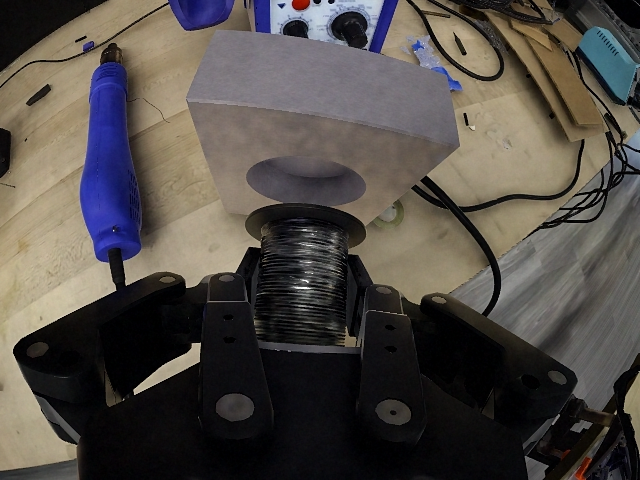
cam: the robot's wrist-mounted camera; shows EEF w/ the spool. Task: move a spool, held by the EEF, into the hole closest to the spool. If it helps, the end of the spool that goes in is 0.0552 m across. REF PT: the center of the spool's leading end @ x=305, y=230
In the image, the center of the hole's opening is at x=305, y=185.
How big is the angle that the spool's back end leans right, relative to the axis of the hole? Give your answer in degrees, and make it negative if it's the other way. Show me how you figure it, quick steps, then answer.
Leading end at x=305, y=230
30 mm back along its center line: x=300, y=295
If it were straight, that would be at x=299, y=296
The difference has a component of 0.6 px right
At about 2.32 px/mm, that's 0.6 / 2.32 = 0.3 mm
Its back end leans asin(0.3 / 30) = 1° that way, so its leading end points left
So: 1

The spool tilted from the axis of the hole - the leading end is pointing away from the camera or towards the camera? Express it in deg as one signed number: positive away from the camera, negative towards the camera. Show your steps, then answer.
If it were straight, the spool would be seen about 75° from end-on
It's seen about 68° from end-on
Its back end leans 75 - 68 = 7° towards the camera, so its leading end points away from the camera
So: 7

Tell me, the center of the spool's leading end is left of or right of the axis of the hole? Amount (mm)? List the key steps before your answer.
Leading end at x=305, y=230, hole at x=305, y=185
Gap along the axis ≈ 23.0 mm
Pushed straight in, it lands at x=310, y=184
Its miss has a component of 4.2 px right
Scale that way ≈ 2.07 px/mm
Offset = 4.2 / 2.07 = 2.0 mm
So: Right, 2.0 mm
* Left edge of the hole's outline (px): x=246, y=180
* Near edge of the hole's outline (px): x=308, y=156
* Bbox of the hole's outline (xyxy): [246, 156, 365, 206]
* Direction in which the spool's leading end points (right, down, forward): [0.06, -0.94, 0.34]
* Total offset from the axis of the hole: 3.2 mm
